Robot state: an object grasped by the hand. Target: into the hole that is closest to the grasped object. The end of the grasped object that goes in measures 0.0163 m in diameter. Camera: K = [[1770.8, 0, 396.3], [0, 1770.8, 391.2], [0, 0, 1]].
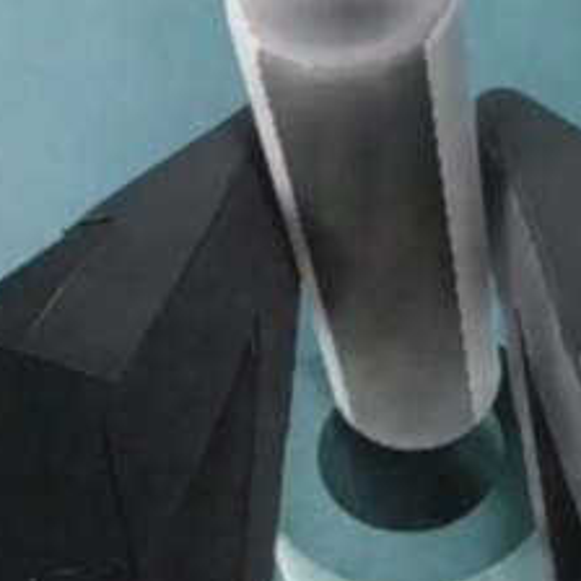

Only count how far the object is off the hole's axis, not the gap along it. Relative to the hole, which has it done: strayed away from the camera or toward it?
away
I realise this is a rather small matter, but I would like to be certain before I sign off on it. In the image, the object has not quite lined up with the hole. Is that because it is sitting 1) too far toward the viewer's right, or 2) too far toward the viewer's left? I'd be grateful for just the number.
1
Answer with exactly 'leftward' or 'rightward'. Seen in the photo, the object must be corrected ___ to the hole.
leftward
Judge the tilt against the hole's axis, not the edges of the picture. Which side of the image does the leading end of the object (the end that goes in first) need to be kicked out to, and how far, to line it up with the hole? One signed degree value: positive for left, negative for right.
2°
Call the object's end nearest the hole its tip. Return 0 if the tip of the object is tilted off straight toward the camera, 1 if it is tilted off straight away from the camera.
1
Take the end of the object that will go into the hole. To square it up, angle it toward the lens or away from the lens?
Toward the lens
